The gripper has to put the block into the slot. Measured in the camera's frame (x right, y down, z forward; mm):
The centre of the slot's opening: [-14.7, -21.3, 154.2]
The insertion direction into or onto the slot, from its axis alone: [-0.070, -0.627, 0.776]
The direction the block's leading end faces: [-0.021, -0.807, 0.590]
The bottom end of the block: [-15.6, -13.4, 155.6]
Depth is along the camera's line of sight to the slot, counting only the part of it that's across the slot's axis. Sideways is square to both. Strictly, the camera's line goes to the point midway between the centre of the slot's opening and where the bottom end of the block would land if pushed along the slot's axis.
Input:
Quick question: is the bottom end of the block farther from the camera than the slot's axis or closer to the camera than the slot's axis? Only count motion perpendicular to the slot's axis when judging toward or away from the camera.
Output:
farther
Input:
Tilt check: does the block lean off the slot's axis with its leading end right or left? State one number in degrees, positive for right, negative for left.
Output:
+2
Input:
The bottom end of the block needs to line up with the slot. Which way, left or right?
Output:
right
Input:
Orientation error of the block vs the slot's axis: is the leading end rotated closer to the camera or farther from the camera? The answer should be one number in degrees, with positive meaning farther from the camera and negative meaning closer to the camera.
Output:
-15
